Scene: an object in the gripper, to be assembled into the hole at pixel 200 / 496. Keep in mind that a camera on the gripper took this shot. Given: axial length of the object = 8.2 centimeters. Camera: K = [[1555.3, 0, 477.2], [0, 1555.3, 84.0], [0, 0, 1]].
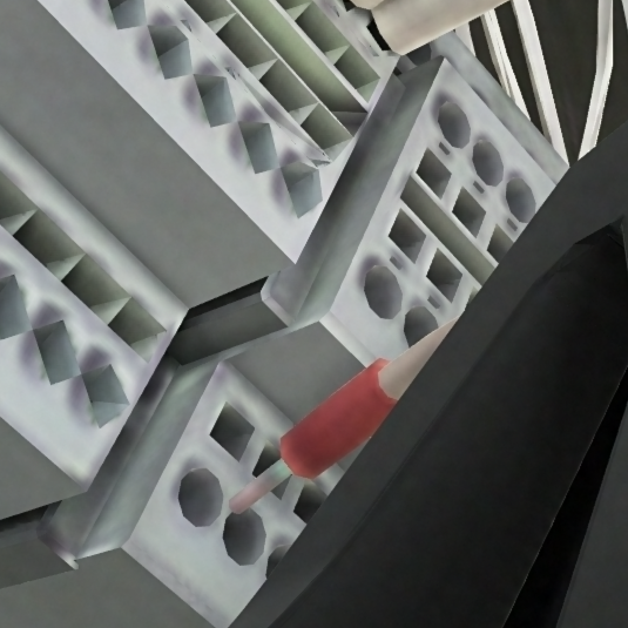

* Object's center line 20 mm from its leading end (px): (410, 373)
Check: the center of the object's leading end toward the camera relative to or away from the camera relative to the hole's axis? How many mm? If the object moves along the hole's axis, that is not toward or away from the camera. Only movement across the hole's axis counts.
Toward, 6 mm
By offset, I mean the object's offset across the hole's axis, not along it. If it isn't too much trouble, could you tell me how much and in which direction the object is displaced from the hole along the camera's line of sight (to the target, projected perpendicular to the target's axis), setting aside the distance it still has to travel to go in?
6 mm toward the camera
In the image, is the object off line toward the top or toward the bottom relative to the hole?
Toward the bottom
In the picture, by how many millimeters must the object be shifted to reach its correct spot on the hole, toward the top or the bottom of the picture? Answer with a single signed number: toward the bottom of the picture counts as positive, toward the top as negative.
-1 mm
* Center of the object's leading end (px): (235, 506)
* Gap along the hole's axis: 10 mm
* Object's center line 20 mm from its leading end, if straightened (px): (448, 444)
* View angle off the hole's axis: 42°
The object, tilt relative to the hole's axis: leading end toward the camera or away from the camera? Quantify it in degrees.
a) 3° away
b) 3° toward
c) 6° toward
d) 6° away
a
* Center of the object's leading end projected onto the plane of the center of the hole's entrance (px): (145, 532)
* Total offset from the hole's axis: 6 mm
